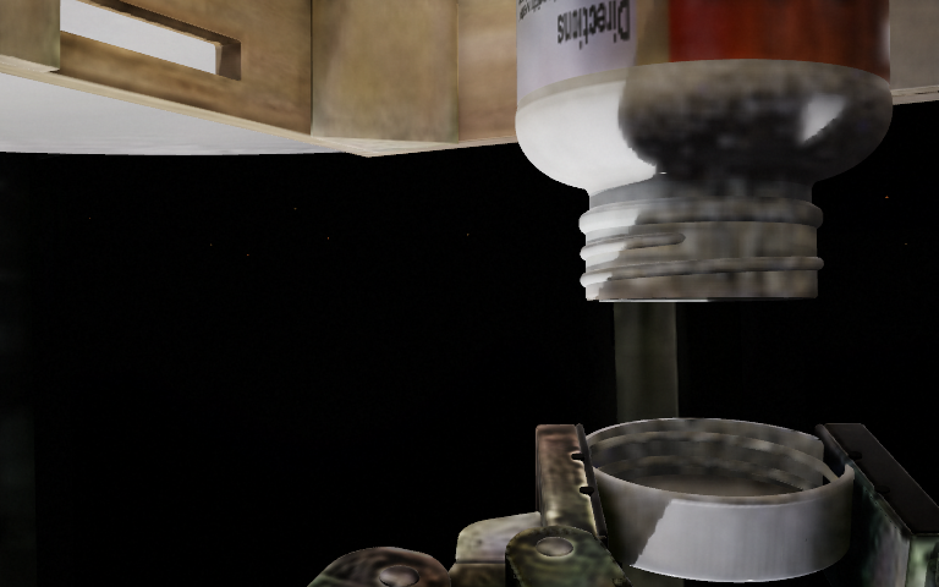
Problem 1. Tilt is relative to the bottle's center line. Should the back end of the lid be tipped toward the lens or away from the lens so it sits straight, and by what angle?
Toward the lens, 10°
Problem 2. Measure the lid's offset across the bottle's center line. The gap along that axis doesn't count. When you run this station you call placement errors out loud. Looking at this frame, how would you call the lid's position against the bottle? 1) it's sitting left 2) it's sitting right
2
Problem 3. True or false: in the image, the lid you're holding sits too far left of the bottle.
False
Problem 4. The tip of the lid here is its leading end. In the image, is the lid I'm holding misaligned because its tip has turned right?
Yes
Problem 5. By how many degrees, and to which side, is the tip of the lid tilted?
2° to the right
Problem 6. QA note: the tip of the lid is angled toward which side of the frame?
Right
